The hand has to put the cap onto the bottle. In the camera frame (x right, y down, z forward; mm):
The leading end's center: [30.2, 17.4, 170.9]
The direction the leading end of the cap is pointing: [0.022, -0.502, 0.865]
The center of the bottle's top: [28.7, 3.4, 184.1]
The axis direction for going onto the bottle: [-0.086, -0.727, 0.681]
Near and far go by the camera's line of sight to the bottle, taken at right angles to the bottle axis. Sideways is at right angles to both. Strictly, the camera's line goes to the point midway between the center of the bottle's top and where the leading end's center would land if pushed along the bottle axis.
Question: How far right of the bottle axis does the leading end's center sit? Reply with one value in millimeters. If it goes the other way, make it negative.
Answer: 0

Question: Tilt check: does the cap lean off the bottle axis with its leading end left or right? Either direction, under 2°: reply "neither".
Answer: neither

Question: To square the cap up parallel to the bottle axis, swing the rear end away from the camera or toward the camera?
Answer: away
